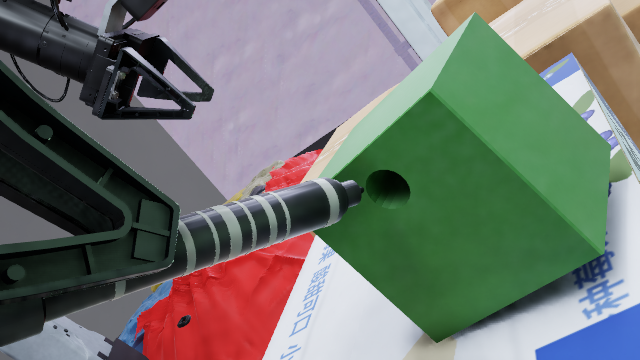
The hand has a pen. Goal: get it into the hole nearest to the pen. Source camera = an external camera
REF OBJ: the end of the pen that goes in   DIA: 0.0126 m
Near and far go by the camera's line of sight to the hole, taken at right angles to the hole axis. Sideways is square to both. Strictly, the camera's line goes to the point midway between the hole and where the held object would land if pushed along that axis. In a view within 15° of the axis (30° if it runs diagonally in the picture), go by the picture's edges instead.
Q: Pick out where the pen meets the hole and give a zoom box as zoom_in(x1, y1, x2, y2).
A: zoom_in(190, 100, 420, 330)
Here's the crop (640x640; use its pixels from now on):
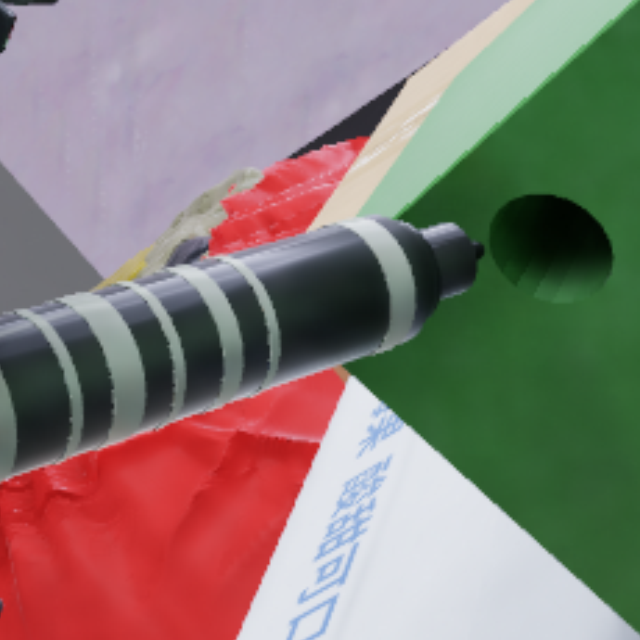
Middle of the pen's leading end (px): (481, 248)
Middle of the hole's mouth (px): (550, 249)
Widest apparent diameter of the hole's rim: 130 px
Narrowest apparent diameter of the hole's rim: 102 px
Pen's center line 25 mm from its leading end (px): (287, 309)
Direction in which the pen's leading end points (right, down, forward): [0.74, -0.21, 0.64]
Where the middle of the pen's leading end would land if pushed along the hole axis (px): (511, 199)
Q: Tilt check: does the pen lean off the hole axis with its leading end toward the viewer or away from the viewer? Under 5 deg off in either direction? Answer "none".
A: none
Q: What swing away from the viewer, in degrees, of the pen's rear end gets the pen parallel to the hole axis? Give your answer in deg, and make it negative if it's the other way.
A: +1
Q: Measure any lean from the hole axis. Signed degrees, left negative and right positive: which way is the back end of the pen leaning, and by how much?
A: -29°
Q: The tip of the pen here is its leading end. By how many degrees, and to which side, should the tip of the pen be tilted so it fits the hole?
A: 29° to the left
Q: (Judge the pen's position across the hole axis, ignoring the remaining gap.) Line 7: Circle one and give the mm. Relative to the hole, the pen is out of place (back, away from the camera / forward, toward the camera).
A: Forward, toward the camera, 3 mm
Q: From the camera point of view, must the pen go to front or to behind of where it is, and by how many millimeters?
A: To behind, 3 mm
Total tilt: 29 deg
